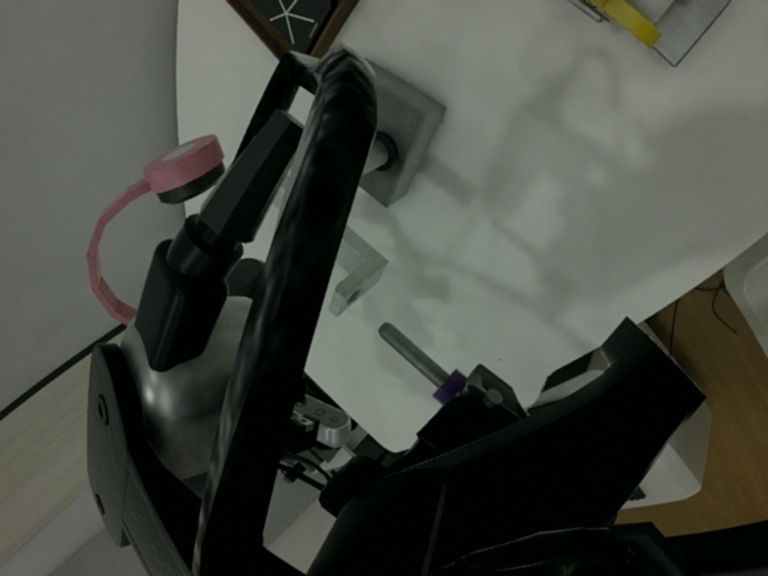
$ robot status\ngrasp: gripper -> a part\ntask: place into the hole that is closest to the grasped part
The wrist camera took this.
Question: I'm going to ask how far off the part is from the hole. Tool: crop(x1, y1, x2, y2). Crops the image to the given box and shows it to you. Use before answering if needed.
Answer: crop(320, 270, 450, 400)
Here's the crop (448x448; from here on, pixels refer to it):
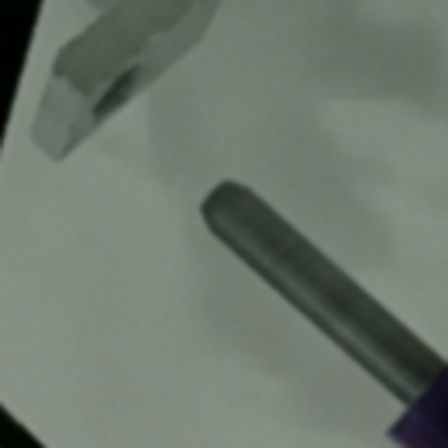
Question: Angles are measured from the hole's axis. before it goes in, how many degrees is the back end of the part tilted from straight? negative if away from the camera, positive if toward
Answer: +5°
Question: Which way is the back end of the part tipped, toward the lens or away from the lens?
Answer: Toward the lens
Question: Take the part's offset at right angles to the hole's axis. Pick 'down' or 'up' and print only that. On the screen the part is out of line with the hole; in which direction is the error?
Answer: down
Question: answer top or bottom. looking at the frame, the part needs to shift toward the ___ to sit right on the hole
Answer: top
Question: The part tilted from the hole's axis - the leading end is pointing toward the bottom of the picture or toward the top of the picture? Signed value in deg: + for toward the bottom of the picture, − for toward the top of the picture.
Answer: 0
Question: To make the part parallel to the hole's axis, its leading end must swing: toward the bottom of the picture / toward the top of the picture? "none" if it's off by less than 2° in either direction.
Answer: none
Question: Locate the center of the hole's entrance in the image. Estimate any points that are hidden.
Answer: (119, 90)
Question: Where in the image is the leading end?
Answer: (213, 194)
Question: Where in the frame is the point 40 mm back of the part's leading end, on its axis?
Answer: (439, 394)
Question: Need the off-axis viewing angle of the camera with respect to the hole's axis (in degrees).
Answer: 78°
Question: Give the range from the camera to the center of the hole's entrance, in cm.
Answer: 17.2 cm
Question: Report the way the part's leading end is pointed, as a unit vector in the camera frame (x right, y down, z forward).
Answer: [-0.73, -0.63, 0.26]
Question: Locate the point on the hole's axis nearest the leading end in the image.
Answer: (220, 183)
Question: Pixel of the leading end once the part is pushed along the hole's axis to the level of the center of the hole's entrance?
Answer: (113, 103)
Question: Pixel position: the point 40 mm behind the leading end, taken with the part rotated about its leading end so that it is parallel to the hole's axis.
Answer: (436, 394)
